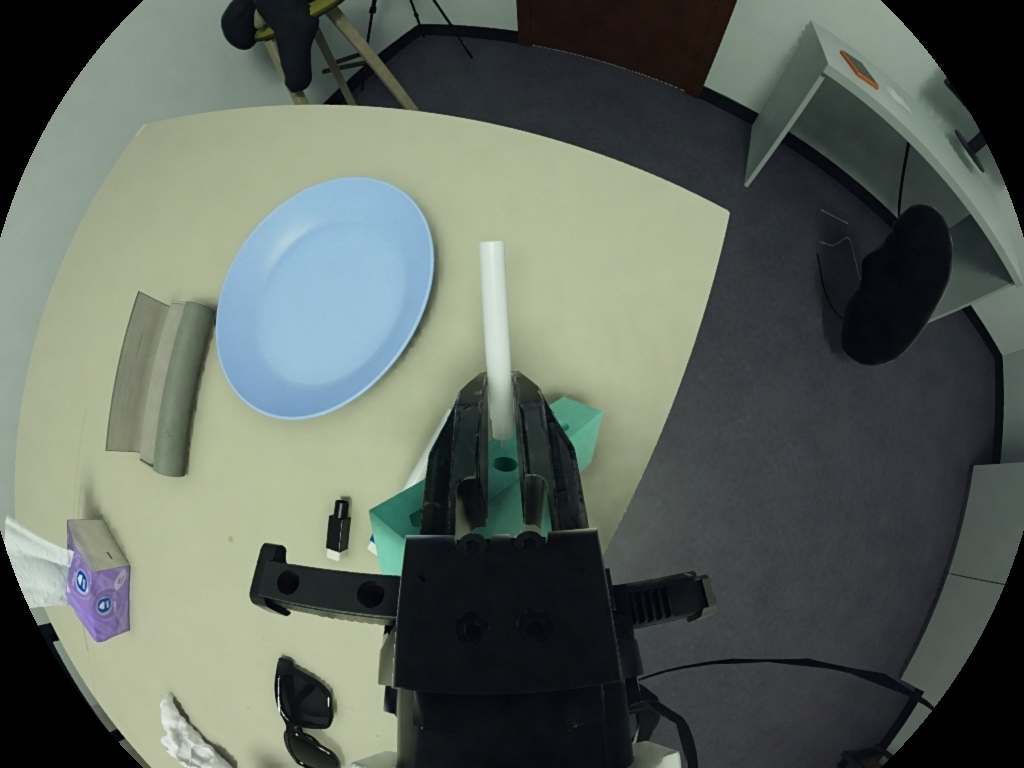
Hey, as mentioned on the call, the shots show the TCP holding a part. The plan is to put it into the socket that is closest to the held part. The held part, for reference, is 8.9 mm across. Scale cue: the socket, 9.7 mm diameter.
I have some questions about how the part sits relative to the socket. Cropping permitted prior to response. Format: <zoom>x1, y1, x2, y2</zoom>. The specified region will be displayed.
<zoom>450, 370, 570, 490</zoom>
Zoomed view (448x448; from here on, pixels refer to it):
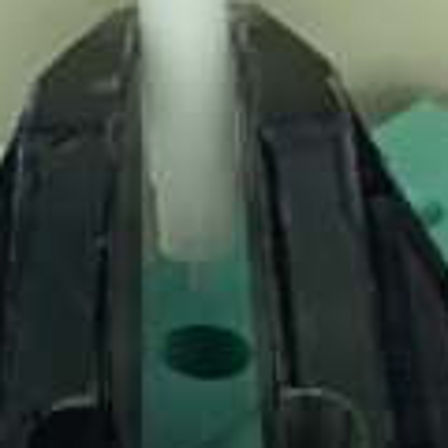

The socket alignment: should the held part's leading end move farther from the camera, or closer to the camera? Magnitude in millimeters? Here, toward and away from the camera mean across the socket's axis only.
9 mm closer

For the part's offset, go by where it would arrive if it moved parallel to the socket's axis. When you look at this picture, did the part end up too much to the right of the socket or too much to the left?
left

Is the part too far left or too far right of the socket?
left

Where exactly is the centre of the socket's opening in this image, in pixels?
(205, 351)

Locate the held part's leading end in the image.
(202, 289)

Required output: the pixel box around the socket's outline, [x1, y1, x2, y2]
[158, 324, 253, 380]

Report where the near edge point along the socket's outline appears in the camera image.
(203, 379)

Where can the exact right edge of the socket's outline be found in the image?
(253, 356)

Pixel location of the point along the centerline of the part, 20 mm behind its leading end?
(190, 120)

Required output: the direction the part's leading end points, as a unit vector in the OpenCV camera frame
[0.05, 0.93, 0.38]

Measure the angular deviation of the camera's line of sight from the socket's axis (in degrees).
55

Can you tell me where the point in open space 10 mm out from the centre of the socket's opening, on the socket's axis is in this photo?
(214, 268)

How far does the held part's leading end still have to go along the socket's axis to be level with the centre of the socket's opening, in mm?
2 mm

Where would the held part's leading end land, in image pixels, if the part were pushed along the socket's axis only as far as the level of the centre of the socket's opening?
(200, 301)

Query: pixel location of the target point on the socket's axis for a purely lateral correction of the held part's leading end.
(207, 338)

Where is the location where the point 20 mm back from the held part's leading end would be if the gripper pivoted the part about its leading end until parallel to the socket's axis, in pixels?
(218, 121)
